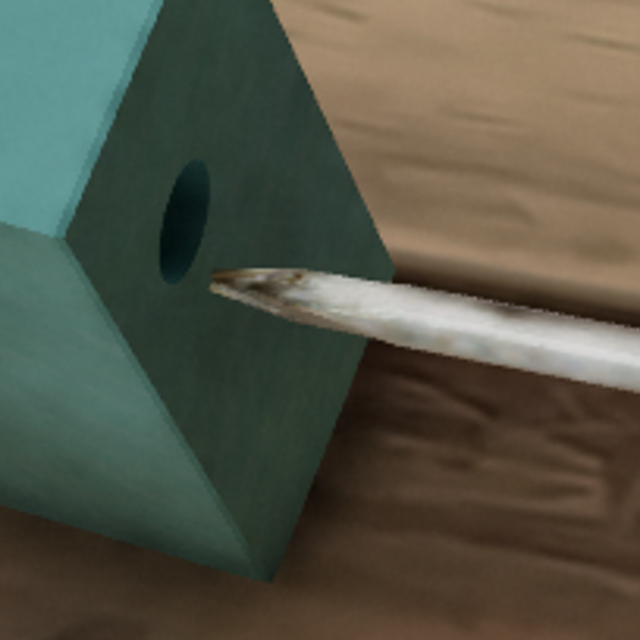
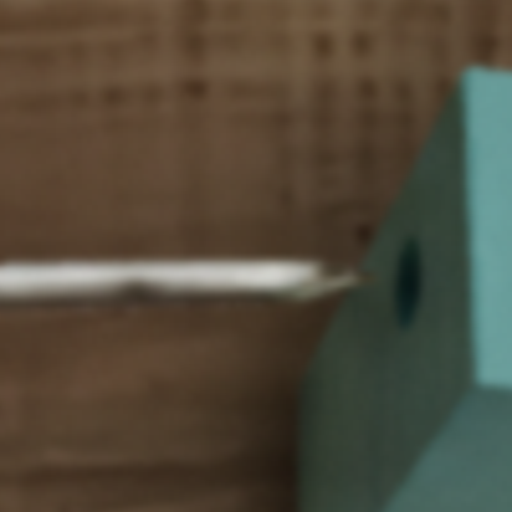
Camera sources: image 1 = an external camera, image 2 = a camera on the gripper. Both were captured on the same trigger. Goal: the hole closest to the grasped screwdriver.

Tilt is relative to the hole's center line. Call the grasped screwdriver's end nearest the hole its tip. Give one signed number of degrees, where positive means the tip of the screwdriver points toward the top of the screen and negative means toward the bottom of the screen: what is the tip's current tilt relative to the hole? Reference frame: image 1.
-4

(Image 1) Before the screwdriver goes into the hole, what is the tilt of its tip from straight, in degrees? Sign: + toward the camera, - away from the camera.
+4°

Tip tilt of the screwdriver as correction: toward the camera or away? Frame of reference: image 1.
As correction, the tip should be tilted 4° away from the camera.

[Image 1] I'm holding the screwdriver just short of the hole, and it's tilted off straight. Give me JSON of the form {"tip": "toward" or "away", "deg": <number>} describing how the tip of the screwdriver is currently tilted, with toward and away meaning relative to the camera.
{"tip": "toward", "deg": 4}

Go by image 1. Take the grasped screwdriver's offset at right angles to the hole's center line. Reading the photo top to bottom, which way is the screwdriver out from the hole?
Toward the bottom

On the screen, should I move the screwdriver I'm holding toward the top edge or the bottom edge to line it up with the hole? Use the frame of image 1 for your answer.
top

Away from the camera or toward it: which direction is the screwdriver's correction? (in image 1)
Toward the camera.
